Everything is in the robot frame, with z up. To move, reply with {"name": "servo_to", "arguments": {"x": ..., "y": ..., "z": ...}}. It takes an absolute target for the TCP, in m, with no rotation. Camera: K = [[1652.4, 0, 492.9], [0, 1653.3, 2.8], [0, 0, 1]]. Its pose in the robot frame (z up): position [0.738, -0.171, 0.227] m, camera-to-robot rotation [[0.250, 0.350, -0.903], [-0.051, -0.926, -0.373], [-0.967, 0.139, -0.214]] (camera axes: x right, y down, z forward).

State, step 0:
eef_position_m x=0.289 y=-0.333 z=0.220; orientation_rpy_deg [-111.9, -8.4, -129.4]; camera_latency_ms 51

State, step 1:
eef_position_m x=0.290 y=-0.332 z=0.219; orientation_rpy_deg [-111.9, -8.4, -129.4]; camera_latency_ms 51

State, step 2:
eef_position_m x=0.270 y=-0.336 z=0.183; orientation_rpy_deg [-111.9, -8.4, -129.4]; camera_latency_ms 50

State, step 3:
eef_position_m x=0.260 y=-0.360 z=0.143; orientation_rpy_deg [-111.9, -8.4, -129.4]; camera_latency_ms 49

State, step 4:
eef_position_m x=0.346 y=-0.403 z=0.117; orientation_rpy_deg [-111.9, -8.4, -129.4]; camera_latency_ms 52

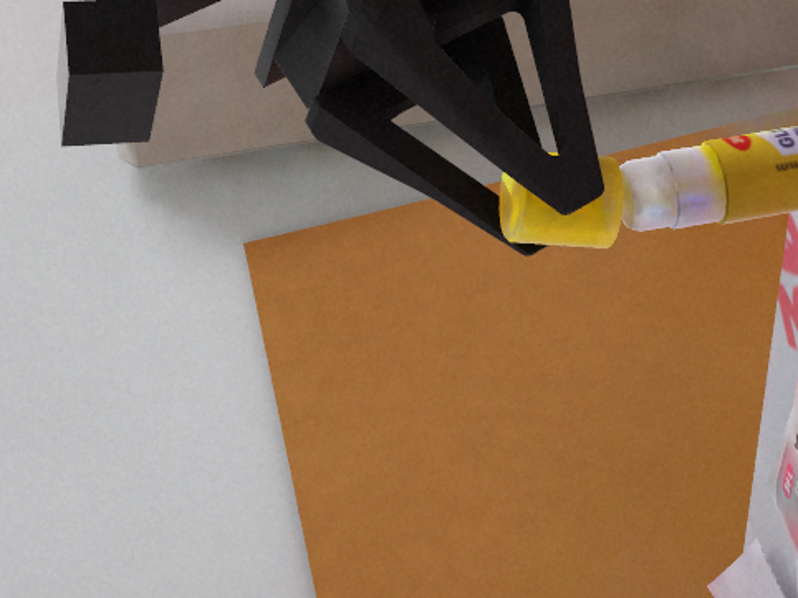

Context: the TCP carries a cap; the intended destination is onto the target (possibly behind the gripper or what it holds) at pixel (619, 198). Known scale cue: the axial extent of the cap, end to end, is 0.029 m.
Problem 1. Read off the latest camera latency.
52 ms
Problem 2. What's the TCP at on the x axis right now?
0.346
